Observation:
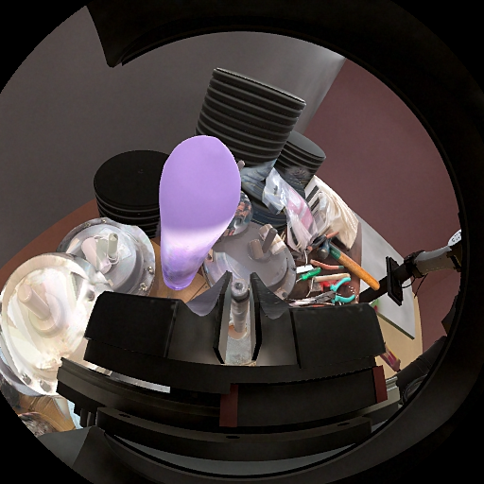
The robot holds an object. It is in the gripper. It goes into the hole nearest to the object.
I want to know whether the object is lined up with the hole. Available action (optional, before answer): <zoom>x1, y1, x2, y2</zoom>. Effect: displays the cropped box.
<zoom>210, 270, 310, 370</zoom>
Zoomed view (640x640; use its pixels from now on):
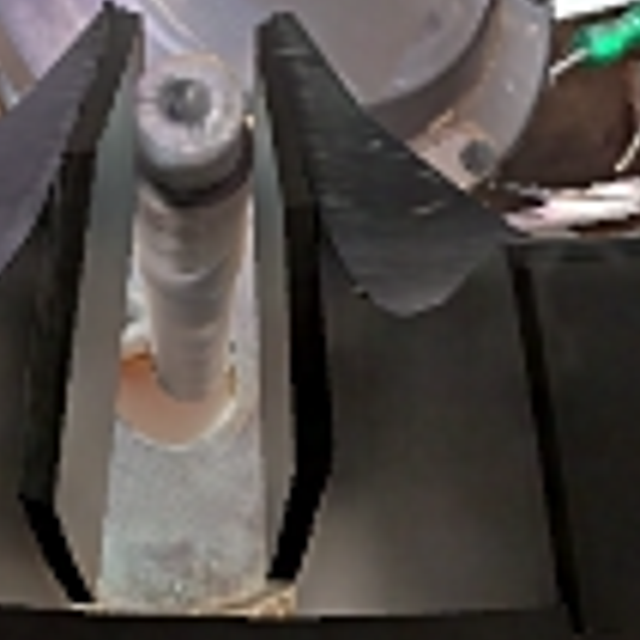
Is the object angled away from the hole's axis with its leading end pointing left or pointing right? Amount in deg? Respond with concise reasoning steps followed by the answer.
Leading end at (190, 366)
50 mm back along its center line: (189, 289)
If it were straight, that would be at (297, 294)
The difference has a component of 101.0 px left
At about 6.07 px/mm, that's 101.0 / 6.07 = 16.6 mm
Its back end leans asin(16.6 / 50) = 19° that way, so its leading end points right
=> Right, 19 degrees
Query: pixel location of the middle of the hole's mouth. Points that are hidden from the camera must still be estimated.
(172, 378)
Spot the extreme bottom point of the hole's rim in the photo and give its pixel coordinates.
(172, 445)
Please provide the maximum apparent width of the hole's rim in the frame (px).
138 px
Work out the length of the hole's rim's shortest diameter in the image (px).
127 px
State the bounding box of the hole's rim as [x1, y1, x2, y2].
[105, 312, 237, 444]
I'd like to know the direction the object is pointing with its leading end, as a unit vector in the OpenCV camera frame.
[-0.01, 0.63, 0.78]
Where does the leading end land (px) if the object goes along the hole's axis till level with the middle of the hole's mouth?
(172, 378)
